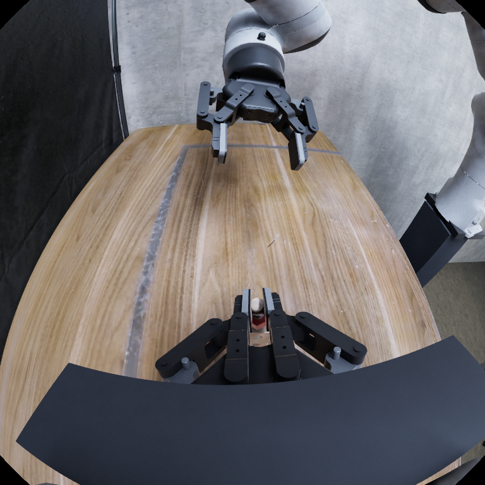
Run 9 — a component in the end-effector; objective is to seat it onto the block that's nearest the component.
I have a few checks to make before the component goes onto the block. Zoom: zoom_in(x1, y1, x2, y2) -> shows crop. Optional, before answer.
zoom_in(190, 280, 290, 380)
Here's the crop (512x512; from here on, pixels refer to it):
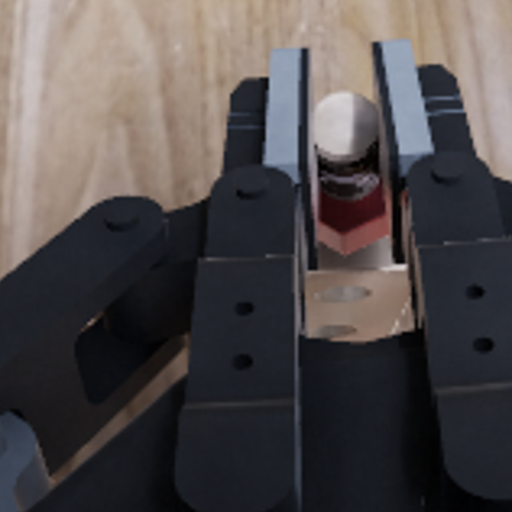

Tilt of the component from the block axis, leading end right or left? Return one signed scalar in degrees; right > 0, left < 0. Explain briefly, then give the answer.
Leading end at (349, 195)
30 mm back along its center line: (344, 130)
If it were straight, that would be at (365, 131)
The difference has a component of 20.8 px left
At about 5.86 px/mm, that's 20.8 / 5.86 = 3.5 mm
Its upper end leans asin(3.5 / 30) = 7° that way, so its leading end points right
So: +7

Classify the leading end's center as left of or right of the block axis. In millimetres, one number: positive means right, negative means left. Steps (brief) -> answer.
Leading end at (349, 195), block at (345, 201)
Gap along the axis ≈ 4.0 mm
Pushed straight on, it lands at (347, 203)
Its miss has a component of 1.7 px right
Scale that way ≈ 5.09 px/mm
Offset = 1.7 / 5.09 = 0.3 mm
So: +0.3

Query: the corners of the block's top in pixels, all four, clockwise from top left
(266, 135), (413, 131), (428, 268), (272, 274)

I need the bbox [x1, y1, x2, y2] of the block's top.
[266, 131, 428, 274]

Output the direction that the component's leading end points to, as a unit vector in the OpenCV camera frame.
[0.08, 0.67, 0.74]

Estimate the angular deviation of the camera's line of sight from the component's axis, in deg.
22°

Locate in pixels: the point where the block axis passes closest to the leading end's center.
(347, 193)

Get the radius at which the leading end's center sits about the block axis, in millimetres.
0.5 mm
